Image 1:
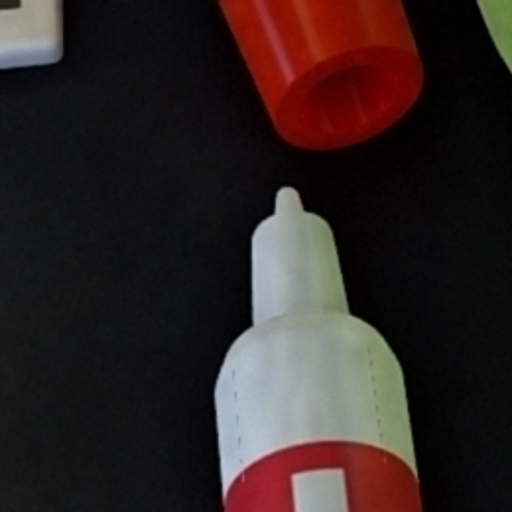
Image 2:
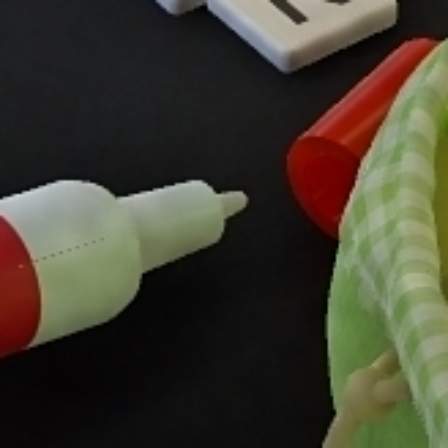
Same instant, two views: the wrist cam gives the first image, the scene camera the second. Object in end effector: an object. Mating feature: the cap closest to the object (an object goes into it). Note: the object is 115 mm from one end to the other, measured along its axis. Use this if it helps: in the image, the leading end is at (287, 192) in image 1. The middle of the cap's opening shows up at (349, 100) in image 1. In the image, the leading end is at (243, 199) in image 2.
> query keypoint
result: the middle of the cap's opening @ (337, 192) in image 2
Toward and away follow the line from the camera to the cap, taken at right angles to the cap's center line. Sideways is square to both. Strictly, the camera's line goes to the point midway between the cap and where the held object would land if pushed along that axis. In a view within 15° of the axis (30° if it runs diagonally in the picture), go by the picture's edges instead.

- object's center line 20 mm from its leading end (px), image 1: (304, 346)
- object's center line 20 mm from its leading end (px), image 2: (115, 240)
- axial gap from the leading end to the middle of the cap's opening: 7 mm
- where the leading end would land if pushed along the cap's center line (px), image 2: (279, 170)
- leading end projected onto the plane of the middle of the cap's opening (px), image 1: (266, 136)
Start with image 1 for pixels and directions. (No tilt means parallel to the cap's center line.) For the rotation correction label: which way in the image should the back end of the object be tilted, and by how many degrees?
Right, 10°
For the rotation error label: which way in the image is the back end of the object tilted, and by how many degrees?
Left, 10°
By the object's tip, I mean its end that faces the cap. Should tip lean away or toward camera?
toward
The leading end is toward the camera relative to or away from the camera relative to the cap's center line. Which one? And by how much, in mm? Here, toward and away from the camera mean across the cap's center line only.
0 mm
